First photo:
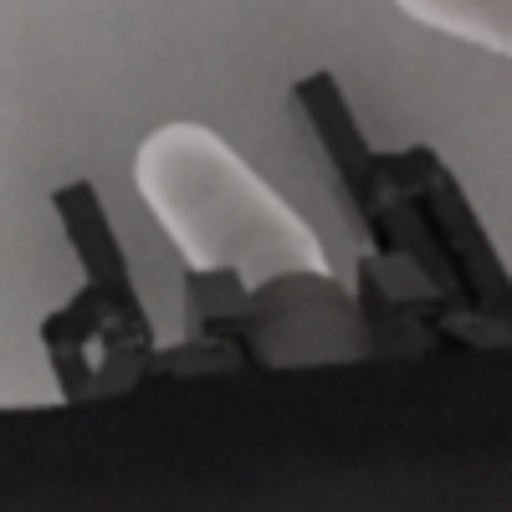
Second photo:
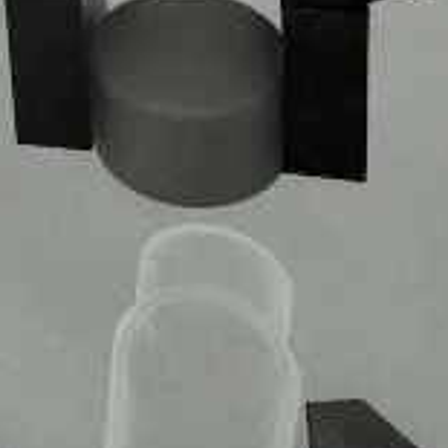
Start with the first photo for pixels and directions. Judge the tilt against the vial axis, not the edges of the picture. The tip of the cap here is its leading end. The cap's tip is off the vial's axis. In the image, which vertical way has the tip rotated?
Up

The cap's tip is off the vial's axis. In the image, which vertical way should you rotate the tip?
Down

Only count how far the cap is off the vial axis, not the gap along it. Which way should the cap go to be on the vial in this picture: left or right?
right

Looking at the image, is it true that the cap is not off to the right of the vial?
Yes

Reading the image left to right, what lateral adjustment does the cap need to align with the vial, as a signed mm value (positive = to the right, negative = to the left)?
+3.9 mm

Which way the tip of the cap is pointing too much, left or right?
It points too much to the right.

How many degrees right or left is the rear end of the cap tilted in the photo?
5° left.

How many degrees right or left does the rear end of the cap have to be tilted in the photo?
5° right.
